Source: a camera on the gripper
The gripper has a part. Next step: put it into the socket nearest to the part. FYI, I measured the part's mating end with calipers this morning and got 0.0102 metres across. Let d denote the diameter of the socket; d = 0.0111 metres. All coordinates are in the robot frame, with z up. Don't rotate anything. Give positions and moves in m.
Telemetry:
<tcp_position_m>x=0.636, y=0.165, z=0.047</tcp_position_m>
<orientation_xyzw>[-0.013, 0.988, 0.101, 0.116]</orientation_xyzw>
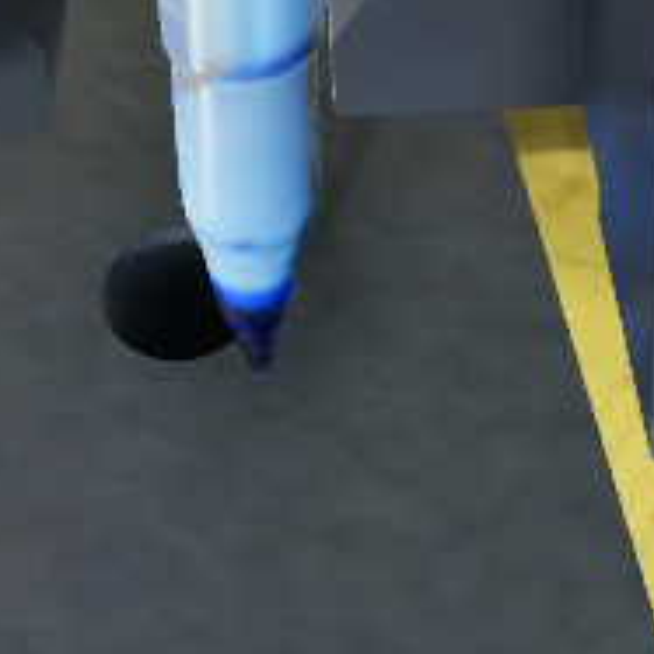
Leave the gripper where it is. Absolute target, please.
x=0.636, y=0.165, z=0.047

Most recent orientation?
[-0.013, 0.988, 0.101, 0.116]
